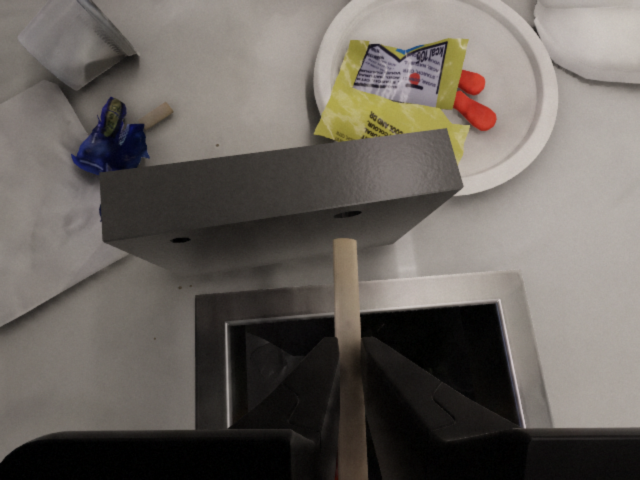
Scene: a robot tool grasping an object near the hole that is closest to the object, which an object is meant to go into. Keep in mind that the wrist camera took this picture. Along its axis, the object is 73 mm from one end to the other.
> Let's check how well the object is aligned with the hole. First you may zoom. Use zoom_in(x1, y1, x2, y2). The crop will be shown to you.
zoom_in(260, 190, 410, 340)
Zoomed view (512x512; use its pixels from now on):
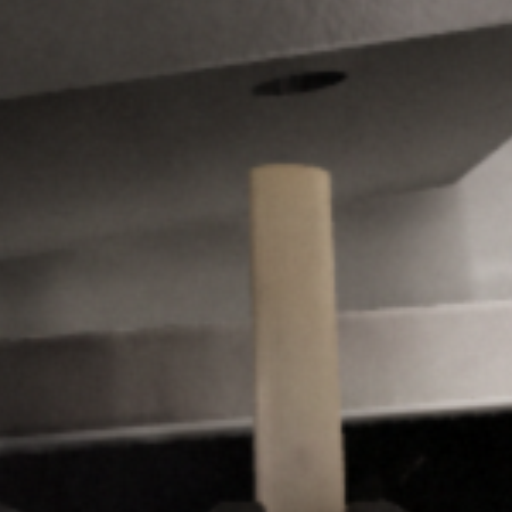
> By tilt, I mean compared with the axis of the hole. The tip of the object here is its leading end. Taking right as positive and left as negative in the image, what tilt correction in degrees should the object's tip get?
-9°
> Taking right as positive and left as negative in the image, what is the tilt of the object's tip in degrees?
9°
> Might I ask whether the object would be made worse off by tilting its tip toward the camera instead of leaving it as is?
No
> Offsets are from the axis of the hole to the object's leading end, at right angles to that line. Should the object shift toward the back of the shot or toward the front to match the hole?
Toward the back
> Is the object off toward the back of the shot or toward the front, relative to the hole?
Toward the front
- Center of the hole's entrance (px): [299, 83]
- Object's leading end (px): [288, 173]
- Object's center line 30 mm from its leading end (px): [299, 475]
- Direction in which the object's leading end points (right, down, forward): [-0.01, -0.93, 0.36]
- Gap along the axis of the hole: 10.1 mm
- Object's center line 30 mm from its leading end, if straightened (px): [349, 472]
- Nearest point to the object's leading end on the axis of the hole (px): [318, 175]
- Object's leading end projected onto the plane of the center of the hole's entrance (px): [269, 79]
